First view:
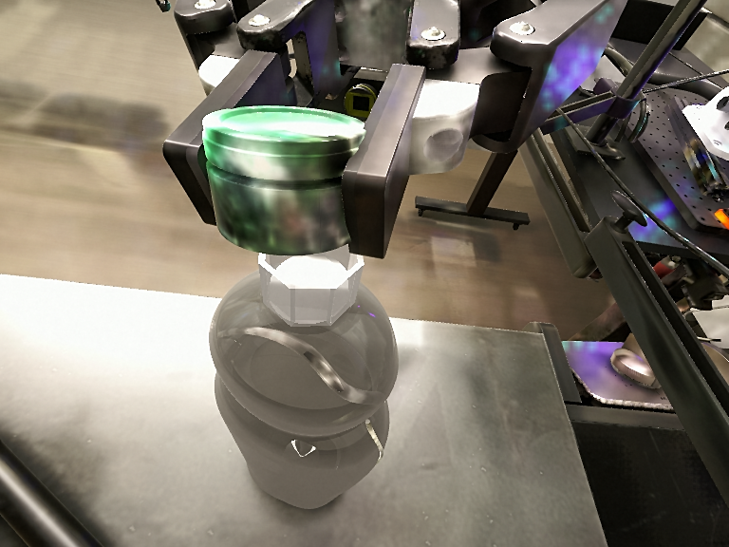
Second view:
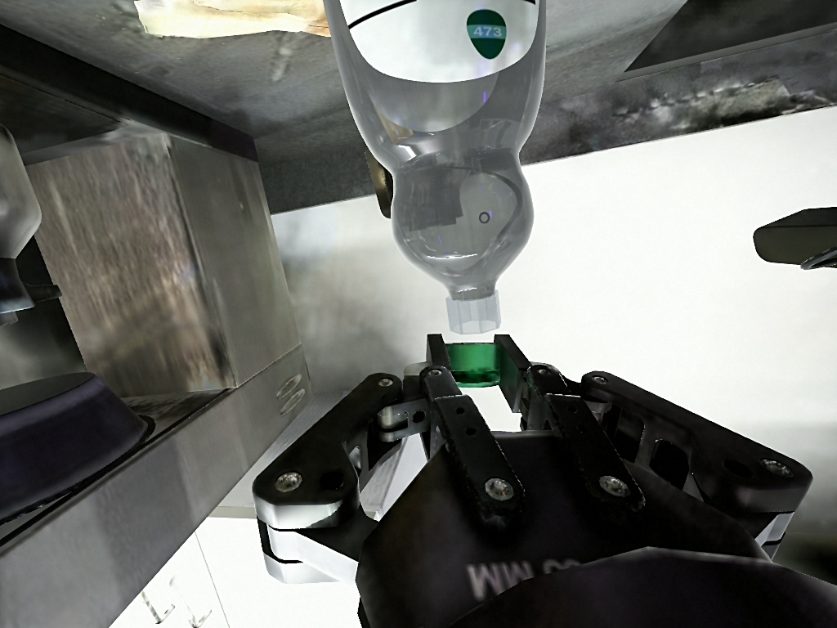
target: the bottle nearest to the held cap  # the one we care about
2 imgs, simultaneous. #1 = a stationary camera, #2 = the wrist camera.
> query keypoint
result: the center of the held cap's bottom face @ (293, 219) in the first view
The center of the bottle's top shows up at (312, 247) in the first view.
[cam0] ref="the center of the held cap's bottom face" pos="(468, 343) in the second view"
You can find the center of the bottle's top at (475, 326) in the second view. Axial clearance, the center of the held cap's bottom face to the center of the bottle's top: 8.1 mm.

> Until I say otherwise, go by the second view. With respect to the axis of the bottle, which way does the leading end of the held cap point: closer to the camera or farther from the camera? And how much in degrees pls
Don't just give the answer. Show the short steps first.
Leading end at (468, 343)
10 mm back along its center line: (469, 363)
If it were straight, that would be at (471, 361)
The difference has a component of 2.3 px closer to the camera
At about 0.76 px/mm, that's 2.3 / 0.76 = 3.0 mm
Its rear end leans asin(3.0 / 10) = 17° that way, so its leading end points farther from the camera
Final answer: 17 degrees farther
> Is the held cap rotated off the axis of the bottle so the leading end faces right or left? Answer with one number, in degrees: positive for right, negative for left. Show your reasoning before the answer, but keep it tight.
Leading end at (468, 343)
10 mm back along its center line: (469, 363)
If it were straight, that would be at (471, 361)
The difference has a component of 2.0 px left
At about 2.03 px/mm, that's 2.0 / 2.03 = 1.0 mm
Its rear end leans asin(1.0 / 10) = 6° that way, so its leading end points right
Final answer: 6
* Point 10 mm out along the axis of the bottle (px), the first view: (313, 215)
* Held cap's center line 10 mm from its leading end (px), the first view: (291, 173)
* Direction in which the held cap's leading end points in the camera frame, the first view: [-0.08, 0.83, 0.55]
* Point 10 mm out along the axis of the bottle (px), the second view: (478, 345)
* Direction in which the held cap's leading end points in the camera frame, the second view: [-0.01, -1.00, 0.07]
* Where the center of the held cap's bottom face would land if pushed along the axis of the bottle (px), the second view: (466, 327)
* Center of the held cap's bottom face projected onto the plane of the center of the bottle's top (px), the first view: (293, 245)
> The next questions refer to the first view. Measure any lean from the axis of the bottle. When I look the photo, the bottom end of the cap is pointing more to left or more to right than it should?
right
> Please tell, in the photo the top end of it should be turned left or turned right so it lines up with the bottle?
right
